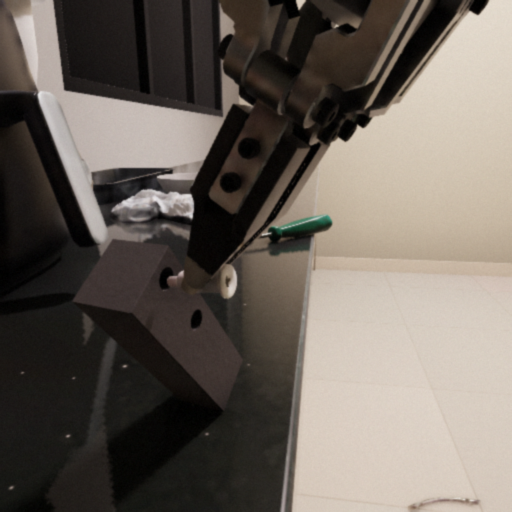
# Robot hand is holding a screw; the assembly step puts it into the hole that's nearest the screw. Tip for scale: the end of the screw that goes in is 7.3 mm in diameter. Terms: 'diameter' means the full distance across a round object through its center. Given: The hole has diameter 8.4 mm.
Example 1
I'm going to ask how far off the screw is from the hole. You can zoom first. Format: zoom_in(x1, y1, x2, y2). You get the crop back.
zoom_in(120, 230, 240, 350)
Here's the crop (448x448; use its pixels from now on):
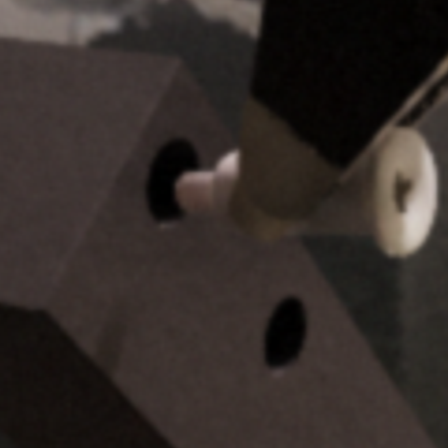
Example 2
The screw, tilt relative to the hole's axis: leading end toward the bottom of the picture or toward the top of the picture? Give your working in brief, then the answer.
Leading end at (184, 192)
20 mm back along its center line: (373, 191)
If it were straight, that would be at (375, 222)
The difference has a component of 29.9 px toward the top of the picture
At about 11.57 px/mm, that's 29.9 / 11.57 = 2.6 mm
Its tail end leans asin(2.6 / 20) = 7° that way, so its leading end points toward the bottom of the picture
So: down
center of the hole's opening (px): (174, 182)
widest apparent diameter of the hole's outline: 90 px
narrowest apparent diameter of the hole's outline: 52 px
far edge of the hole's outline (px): (199, 186)
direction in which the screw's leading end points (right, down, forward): [-0.90, 0.03, 0.43]
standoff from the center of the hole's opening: 2.7 mm
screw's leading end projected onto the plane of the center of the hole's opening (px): (160, 188)
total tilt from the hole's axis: 8 degrees
